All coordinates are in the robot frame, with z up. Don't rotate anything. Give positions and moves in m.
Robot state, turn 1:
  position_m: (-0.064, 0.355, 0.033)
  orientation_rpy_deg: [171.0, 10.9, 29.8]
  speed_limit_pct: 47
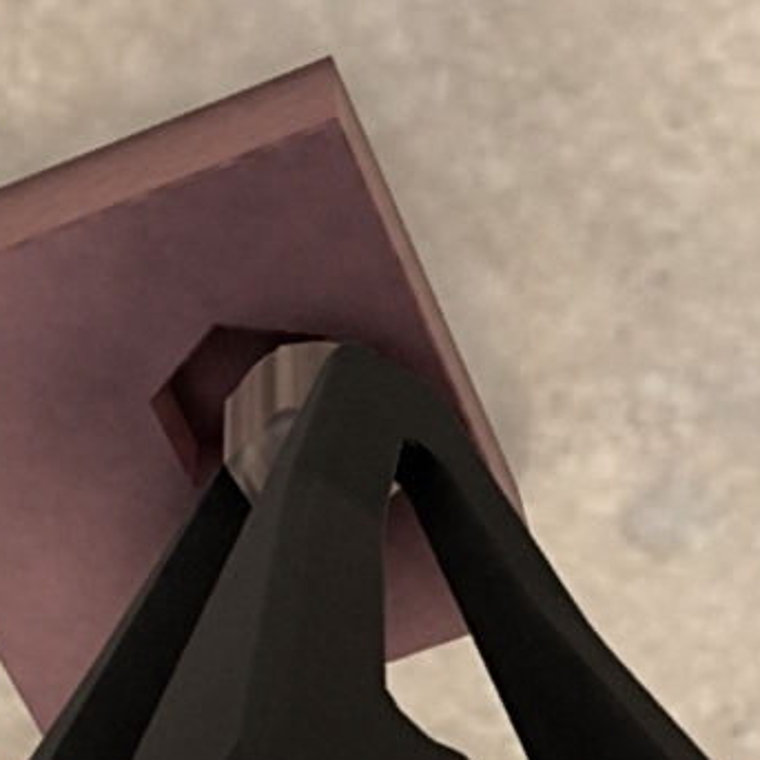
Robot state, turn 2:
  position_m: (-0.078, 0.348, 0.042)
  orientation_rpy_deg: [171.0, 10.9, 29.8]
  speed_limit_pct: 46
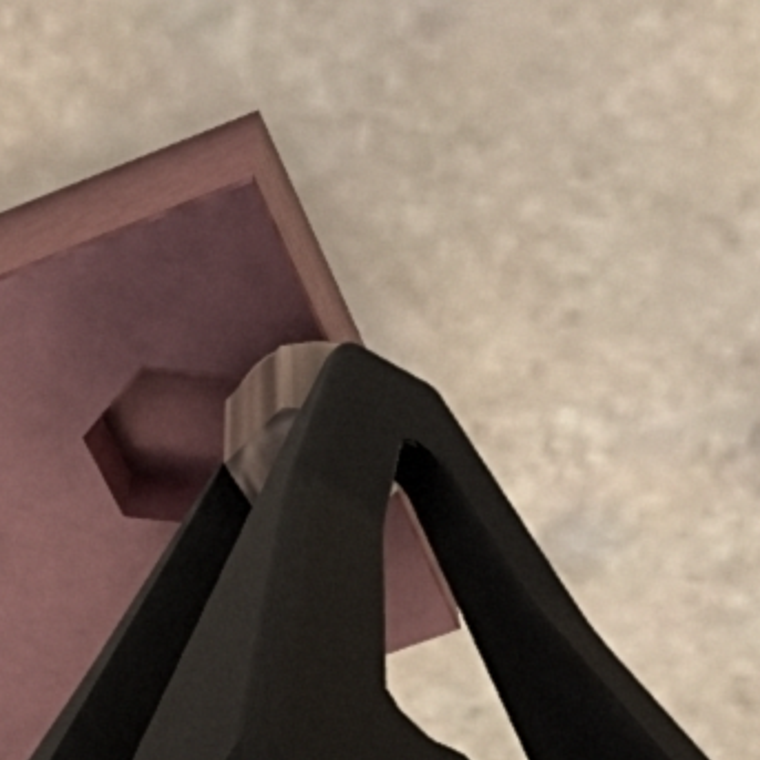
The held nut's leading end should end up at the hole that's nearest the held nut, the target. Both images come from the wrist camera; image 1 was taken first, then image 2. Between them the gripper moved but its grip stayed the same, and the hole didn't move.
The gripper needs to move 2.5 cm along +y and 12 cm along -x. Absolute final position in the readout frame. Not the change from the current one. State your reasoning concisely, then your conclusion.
Now at (-0.078, 0.348, 0.042)
Move by (-0.120, 0.025, 0.000)
x: -0.078 - 0.120 = -0.198
y: 0.348 + 0.025 = 0.373
z: 0.042 + 0.000 = 0.042
=> (-0.198, 0.373, 0.042)

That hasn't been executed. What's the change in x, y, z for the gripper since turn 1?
(-0.014, -0.007, 0.009)
